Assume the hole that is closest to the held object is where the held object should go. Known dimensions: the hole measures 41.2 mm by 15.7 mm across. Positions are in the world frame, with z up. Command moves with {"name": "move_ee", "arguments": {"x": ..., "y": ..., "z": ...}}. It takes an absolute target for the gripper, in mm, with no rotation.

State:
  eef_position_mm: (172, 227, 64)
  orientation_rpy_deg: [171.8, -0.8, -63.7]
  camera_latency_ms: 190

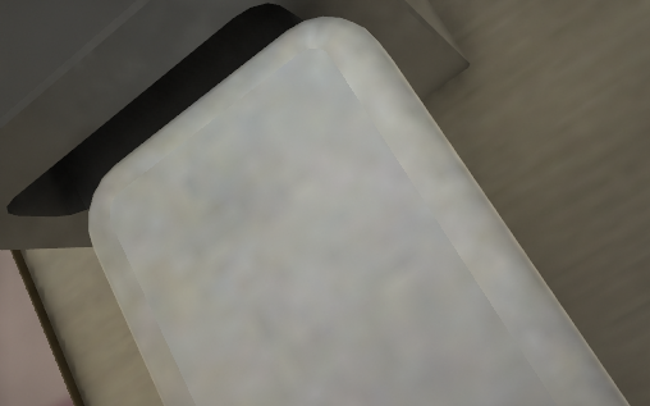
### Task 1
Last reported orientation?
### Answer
[171.8, -0.8, -63.7]
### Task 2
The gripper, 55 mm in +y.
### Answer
{"name": "move_ee", "arguments": {"x": 172, "y": 282, "z": 64}}
